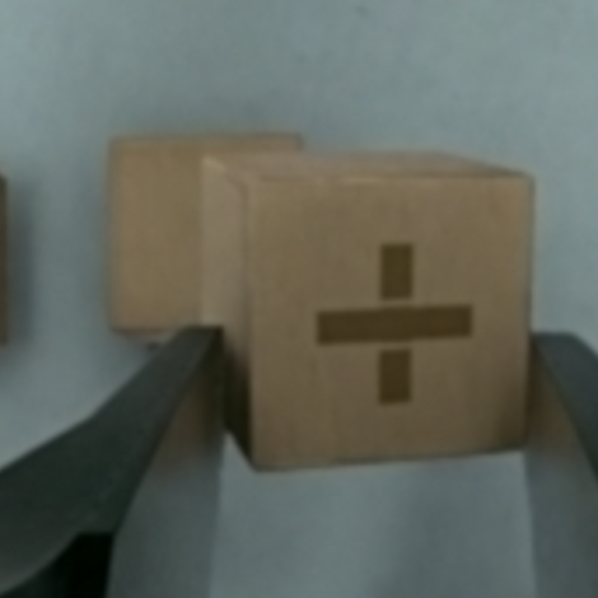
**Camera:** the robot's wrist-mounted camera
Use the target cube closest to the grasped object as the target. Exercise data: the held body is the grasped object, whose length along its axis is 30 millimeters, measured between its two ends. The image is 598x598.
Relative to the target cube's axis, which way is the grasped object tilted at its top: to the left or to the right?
right
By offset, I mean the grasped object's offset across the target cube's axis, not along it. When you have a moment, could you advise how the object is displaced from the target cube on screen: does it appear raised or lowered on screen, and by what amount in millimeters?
Lowered, 11 mm
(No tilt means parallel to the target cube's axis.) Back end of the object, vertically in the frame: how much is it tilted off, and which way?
15.7°, down
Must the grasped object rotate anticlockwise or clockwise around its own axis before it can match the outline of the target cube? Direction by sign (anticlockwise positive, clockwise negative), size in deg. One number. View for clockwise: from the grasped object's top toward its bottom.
-0.7
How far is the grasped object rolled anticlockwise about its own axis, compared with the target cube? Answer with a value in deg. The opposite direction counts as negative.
0.7
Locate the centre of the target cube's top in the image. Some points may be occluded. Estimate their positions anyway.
(204, 230)
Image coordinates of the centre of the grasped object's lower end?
(322, 273)
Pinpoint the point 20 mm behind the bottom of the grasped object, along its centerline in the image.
(368, 305)
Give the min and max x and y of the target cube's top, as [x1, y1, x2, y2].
[106, 131, 306, 332]
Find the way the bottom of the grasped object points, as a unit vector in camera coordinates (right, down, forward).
[-0.32, -0.17, 0.93]
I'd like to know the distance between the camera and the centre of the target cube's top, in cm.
21.1 cm
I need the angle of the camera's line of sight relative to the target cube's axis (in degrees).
9.1
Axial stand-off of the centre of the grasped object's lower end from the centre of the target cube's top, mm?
Unclear when looking along the axis: probably 31 to 53 mm. A look from the side would settle it.
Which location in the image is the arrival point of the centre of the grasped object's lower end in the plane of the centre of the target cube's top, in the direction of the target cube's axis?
(319, 304)
